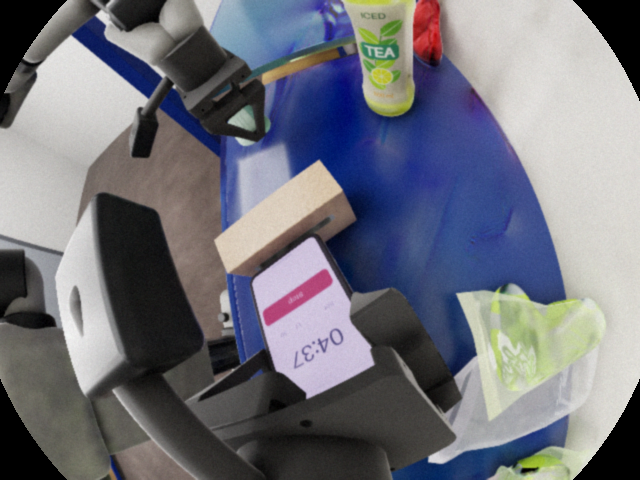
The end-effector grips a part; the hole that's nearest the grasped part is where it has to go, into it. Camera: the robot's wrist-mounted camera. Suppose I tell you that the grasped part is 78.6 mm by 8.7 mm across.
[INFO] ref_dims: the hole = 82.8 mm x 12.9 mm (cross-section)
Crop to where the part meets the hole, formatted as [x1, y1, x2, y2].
[130, 170, 410, 450]
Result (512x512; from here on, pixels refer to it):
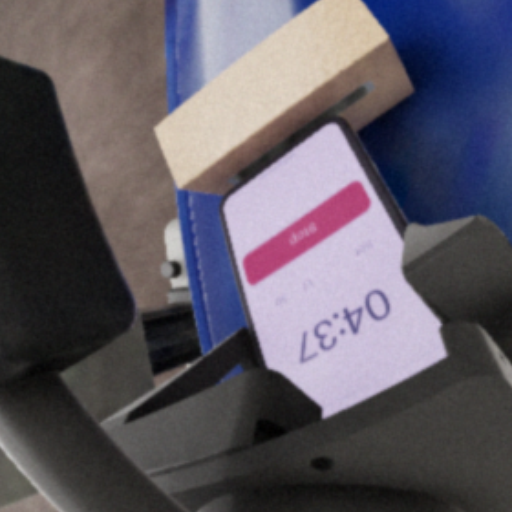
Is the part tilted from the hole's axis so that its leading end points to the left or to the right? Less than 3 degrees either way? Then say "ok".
right
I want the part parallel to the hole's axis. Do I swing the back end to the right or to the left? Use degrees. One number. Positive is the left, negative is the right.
-5
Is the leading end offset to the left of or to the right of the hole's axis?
left
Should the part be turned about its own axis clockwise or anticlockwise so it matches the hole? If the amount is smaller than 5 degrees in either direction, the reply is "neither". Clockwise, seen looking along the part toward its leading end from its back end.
neither
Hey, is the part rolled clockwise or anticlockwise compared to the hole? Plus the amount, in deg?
0 degrees
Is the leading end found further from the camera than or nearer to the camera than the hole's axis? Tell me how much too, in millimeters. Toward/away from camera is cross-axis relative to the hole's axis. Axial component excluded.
Can't tell exactly from this view: probably between 7.0 mm nearer and 4.0 mm further. I'd look again from closer, or from another side.
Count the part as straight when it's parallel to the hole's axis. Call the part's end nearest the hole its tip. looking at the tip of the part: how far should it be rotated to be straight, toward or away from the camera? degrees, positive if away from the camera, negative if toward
-24°
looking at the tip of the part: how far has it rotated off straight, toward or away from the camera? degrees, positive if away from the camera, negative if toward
+24°
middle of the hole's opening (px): (299, 135)
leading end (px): (278, 159)
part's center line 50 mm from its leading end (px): (309, 240)
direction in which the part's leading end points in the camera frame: [-0.36, -0.63, 0.69]
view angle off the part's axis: 46 degrees
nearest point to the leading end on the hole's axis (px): (305, 146)
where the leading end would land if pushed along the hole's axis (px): (271, 147)
